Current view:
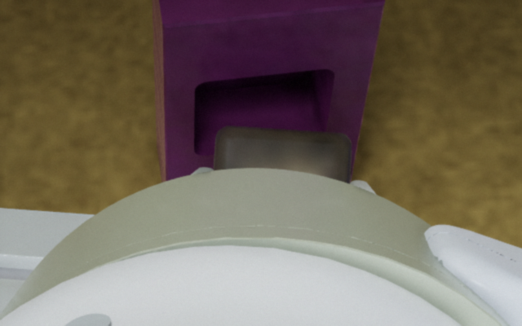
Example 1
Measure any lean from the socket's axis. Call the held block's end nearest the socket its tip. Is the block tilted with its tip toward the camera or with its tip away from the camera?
It's tilted 21° with its tip toward the camera.
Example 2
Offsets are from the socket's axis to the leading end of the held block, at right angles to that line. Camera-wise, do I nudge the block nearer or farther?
farther
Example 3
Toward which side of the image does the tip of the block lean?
Right
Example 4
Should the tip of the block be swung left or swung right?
It should be swung left.
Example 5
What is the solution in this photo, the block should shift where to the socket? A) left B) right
A
